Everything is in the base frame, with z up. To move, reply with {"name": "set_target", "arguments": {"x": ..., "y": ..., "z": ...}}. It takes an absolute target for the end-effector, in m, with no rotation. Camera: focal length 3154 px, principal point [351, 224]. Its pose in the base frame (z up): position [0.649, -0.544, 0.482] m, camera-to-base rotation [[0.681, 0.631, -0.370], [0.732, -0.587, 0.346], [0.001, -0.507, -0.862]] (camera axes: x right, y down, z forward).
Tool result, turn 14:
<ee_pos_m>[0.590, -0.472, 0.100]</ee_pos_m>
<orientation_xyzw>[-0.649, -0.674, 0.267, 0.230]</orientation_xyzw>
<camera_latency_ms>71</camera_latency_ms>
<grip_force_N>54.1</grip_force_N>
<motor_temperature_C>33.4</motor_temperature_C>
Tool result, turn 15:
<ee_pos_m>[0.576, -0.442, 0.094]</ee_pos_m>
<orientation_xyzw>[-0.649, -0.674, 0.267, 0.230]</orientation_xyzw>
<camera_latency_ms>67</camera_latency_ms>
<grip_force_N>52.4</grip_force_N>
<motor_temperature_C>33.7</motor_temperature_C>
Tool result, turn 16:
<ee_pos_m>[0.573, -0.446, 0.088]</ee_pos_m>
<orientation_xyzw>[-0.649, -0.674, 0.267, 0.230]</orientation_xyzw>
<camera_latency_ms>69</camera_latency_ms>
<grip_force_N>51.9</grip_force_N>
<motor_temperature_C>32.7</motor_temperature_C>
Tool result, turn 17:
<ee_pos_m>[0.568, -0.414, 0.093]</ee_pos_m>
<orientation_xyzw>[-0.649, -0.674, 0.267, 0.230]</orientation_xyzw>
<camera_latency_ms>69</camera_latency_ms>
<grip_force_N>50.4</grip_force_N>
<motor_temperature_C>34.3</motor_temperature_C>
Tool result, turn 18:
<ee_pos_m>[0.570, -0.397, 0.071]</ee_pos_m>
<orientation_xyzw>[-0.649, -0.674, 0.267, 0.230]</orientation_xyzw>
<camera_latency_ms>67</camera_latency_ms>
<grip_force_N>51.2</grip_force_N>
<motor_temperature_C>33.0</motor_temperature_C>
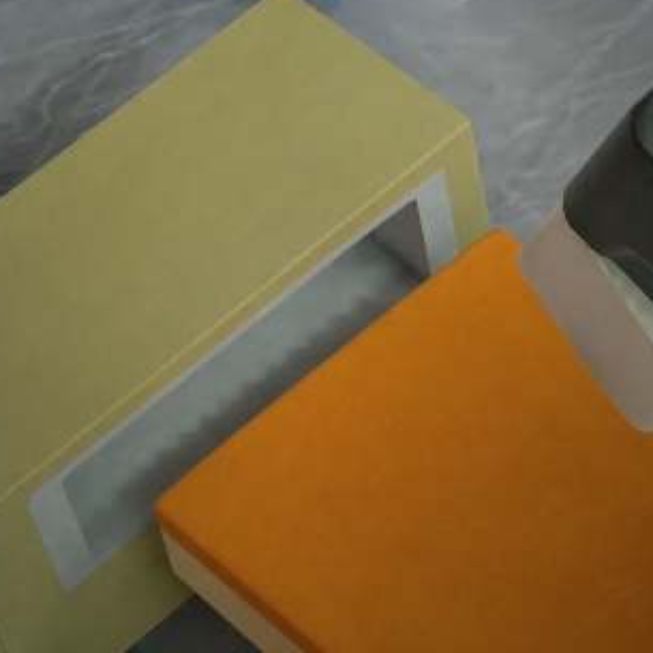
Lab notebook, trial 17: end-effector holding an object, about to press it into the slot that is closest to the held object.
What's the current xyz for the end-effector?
[0.570, -0.397, 0.071]
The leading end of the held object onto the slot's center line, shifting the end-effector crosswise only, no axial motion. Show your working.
Now at [0.570, -0.397, 0.071]
Move by [0.000, -0.007, 0.002]
x: 0.570 + 0.000 = 0.570
y: -0.397 - 0.007 = -0.404
z: 0.071 + 0.002 = 0.073
Answer: {"name": "set_target", "arguments": {"x": 0.570, "y": -0.404, "z": 0.073}}
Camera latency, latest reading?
67 ms
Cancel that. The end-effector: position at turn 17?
[0.568, -0.414, 0.093]
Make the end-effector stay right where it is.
{"name": "set_target", "arguments": {"x": 0.570, "y": -0.397, "z": 0.071}}
